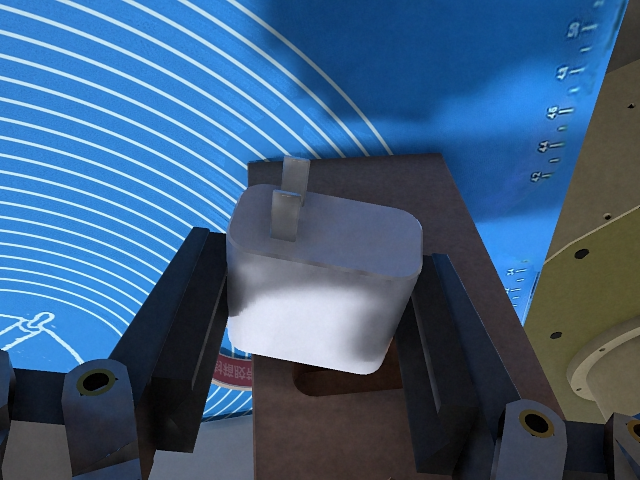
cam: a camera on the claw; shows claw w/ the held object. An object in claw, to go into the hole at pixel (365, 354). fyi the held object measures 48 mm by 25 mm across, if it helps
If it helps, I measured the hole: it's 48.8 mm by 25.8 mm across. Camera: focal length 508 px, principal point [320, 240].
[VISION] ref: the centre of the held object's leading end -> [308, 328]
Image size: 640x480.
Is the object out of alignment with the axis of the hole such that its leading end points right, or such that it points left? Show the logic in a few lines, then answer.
Leading end at [308, 328]
50 mm back along its center line: [330, 213]
If it were straight, that would be at [309, 209]
The difference has a component of 22.1 px right
At about 4.14 px/mm, that's 22.1 / 4.14 = 5.3 mm
Its tail end leans asin(5.3 / 50) = 6° that way, so its leading end points left
Answer: left
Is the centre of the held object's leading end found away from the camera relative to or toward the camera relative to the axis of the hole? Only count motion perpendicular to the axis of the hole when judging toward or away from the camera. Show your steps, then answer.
Leading end at [308, 328], hole at [365, 354]
Gap along the axis ≈ 11.0 mm
Pushed straight in, it lands at [308, 347]
Its miss has a component of 2.2 px away from the camera
Scale that way ≈ 2.65 px/mm
Offset = 2.2 / 2.65 = 0.8 mm
Answer: away
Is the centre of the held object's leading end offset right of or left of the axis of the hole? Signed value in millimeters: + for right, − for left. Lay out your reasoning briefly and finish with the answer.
Leading end at [308, 328], hole at [365, 354]
Gap along the axis ≈ 11.0 mm
Pushed straight in, it lands at [308, 347]
Its miss has a component of 57.7 px left
Scale that way ≈ 3.07 px/mm
Offset = 57.7 / 3.07 = 18.8 mm
Answer: -18.8
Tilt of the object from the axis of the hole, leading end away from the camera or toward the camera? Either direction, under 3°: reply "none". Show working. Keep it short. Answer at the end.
Leading end at [308, 328]
50 mm back along its center line: [330, 213]
If it were straight, that would be at [309, 209]
The difference has a component of 1.7 px toward the camera
At about 2.81 px/mm, that's 1.7 / 2.81 = 0.6 mm
Its tail end leans asin(0.6 / 50) = 1° that way, so its leading end points away from the camera
Answer: none
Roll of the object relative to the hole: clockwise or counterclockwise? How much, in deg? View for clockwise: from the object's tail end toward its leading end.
15° clockwise
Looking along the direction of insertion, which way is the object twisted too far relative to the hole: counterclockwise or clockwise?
clockwise
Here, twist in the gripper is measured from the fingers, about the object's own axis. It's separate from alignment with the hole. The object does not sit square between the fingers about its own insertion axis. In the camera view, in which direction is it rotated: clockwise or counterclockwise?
Clockwise
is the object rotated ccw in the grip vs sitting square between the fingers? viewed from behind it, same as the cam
no
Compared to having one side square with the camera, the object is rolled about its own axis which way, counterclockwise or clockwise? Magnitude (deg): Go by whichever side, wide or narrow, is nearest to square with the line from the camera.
0°
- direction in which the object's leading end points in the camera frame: [-0.12, 0.68, 0.72]
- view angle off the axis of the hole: 32°
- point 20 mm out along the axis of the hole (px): [371, 318]
